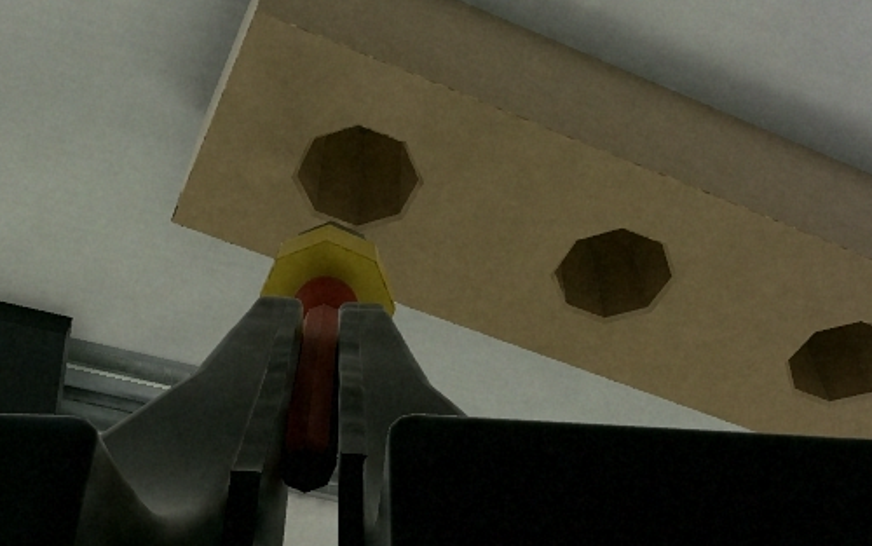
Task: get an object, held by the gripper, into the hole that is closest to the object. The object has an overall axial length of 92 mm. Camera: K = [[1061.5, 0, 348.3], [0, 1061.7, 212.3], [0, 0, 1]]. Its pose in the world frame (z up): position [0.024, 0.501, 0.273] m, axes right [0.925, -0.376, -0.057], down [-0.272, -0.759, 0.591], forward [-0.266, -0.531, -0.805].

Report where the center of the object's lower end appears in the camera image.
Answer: (330, 265)

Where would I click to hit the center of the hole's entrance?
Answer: (357, 179)

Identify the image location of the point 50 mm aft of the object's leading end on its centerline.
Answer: (320, 347)

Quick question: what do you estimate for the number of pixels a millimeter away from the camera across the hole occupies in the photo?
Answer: 3.9

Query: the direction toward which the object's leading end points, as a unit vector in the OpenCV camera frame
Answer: [0.01, -0.19, 0.98]

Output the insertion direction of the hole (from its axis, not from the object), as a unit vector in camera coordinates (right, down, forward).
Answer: [0.06, -0.59, 0.80]

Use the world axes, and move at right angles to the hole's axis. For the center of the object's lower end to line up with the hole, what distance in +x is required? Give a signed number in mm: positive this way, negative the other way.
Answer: +3.2

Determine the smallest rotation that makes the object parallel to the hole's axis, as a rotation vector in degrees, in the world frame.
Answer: [23, -12, 0]

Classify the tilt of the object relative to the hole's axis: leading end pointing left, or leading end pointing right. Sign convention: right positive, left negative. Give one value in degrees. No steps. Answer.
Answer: 0

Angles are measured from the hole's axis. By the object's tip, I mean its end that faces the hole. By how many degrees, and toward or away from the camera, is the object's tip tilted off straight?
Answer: 26 degrees, away from the camera.

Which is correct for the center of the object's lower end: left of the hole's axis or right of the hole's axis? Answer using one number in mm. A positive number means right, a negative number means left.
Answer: -3.6

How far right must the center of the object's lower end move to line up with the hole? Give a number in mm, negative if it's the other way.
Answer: +3.6

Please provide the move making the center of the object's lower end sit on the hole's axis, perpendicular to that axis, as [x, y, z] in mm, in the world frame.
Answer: [3.2, -1.5, 0.0]

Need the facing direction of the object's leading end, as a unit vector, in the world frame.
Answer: [-0.20, -0.38, -0.90]

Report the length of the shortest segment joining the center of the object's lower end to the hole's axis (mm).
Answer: 3.6 mm
